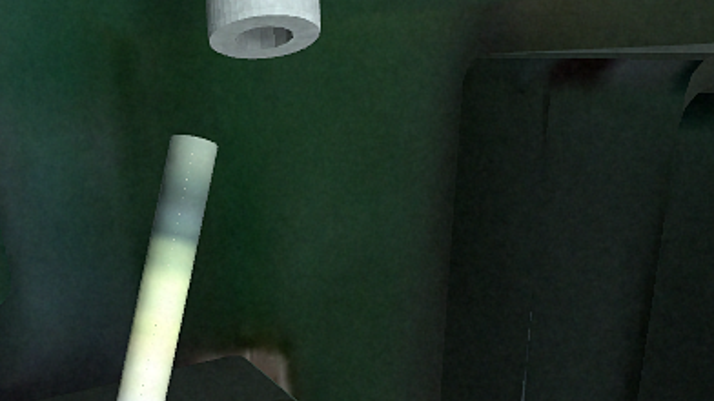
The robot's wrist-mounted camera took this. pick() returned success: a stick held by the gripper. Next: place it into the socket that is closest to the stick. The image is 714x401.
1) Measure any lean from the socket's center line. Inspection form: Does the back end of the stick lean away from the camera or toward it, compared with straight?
The back end leans 2° away from the camera.
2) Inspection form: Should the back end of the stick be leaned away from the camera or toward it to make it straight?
The back end should be leaned 2° toward the camera.
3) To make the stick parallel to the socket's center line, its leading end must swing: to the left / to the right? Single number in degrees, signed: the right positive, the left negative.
-15
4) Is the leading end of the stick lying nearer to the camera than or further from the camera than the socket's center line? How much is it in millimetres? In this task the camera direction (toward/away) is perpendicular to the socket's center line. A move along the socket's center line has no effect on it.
2.9 mm further
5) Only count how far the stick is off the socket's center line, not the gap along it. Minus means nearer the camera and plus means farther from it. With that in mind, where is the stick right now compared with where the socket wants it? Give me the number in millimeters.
+2.9 mm
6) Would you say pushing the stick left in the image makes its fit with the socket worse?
Yes
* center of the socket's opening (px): (264, 38)
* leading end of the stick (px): (194, 141)
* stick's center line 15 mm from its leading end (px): (164, 287)
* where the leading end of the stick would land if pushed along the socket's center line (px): (190, 54)
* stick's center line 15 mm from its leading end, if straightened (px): (201, 290)
